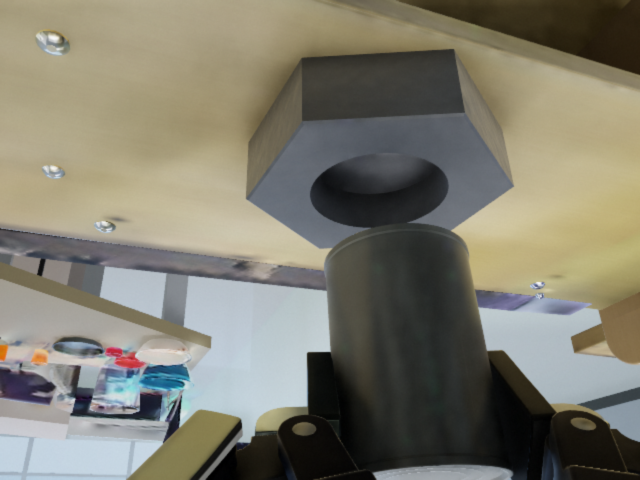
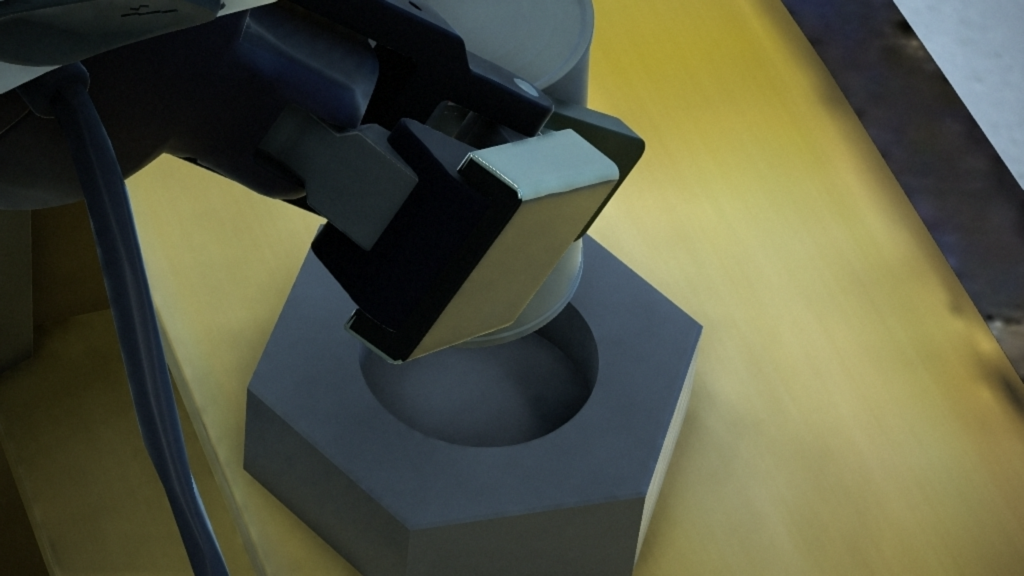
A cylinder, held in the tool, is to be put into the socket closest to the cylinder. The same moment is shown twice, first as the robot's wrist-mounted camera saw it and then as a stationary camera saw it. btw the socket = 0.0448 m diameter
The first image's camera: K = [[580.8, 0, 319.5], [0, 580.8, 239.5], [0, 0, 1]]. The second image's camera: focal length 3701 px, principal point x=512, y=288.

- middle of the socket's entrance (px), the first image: x=378, y=194
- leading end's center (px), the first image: x=395, y=262
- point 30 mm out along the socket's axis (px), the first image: x=385, y=278
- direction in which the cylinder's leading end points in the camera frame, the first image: [-0.04, -0.85, 0.52]
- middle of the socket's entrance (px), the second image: x=478, y=354
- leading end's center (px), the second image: x=464, y=257
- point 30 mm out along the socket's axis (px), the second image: x=491, y=244
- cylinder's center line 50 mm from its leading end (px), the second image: x=466, y=62
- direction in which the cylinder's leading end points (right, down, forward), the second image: [-0.02, 0.66, 0.75]
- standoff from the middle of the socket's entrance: 26.4 mm
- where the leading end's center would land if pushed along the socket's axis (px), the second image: x=453, y=354
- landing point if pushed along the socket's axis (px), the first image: x=388, y=187
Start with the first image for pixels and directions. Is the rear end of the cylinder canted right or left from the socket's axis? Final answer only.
right
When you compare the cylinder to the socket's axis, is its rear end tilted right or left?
right
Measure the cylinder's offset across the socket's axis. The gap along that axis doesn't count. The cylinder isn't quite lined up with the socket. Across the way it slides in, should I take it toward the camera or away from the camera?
away
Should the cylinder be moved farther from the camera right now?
Yes
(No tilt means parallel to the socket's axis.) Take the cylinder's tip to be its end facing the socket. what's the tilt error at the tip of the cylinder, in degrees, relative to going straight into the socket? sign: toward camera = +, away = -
-3°
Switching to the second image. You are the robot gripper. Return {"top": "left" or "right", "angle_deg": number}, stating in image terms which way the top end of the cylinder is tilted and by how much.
{"top": "left", "angle_deg": 4}
